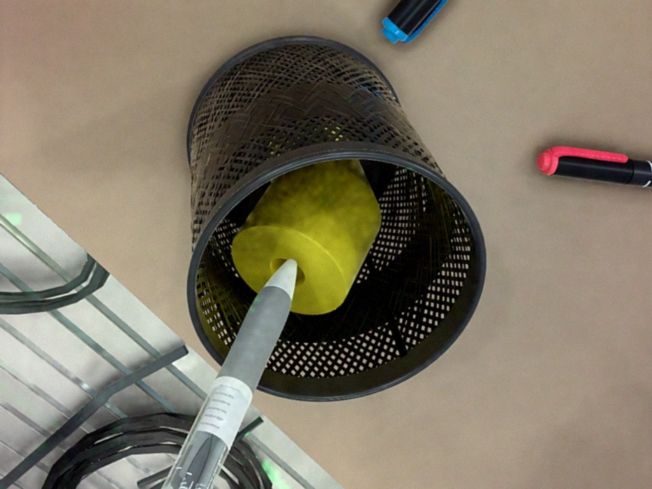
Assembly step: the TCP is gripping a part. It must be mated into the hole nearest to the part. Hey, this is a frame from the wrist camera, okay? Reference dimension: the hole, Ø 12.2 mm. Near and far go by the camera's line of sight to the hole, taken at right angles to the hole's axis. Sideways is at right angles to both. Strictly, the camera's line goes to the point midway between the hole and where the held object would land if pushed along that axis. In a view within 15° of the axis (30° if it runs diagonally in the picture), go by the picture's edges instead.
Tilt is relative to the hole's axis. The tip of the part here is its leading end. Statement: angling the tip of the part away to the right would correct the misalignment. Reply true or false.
true

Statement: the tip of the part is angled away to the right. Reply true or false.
false

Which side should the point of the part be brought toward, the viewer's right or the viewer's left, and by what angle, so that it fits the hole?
The viewer's right, 4°

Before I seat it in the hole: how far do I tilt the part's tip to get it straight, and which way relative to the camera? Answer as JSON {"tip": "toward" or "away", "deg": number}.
{"tip": "toward", "deg": 8}

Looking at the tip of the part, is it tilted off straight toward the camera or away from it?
Away

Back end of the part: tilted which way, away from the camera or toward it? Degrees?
Toward the camera, 8°

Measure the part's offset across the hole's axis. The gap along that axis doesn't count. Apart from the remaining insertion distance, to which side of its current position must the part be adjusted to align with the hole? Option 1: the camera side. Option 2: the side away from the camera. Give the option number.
2

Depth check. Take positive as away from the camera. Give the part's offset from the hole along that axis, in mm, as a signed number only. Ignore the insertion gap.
-9.3
